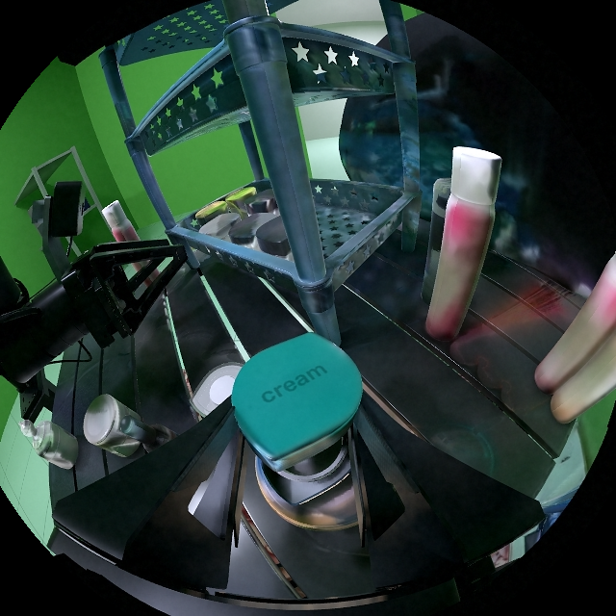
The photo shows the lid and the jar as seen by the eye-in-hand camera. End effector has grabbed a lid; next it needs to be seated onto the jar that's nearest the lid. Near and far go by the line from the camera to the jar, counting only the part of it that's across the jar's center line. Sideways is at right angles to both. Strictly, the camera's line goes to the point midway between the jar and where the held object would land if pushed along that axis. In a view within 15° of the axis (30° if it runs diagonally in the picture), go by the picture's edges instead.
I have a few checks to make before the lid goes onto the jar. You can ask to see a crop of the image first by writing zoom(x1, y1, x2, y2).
zoom(210, 270, 440, 500)
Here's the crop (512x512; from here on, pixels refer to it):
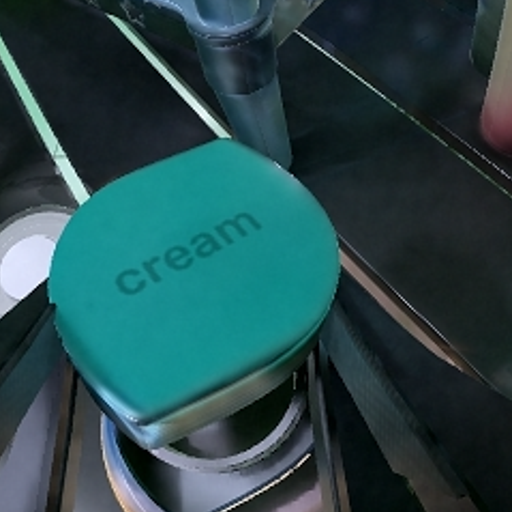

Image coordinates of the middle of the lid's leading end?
x=195, y=298

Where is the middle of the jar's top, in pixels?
x=208, y=376

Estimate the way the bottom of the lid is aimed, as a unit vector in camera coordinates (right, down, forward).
[0.00, 0.81, 0.59]

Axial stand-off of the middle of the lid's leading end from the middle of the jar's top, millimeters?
6.7 mm

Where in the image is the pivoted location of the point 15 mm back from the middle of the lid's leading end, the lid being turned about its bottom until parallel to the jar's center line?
x=175, y=265

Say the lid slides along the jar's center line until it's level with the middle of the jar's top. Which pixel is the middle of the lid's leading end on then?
x=202, y=310

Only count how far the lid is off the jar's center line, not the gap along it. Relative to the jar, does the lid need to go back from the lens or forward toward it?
Forward toward the lens, 11.9 mm.

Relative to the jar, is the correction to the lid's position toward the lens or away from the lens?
Toward the lens

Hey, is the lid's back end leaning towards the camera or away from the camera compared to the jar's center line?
away

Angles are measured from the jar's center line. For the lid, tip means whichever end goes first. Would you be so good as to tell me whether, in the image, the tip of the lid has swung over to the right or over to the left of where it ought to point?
It has swung 14° over to the left.

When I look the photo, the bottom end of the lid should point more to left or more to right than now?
right
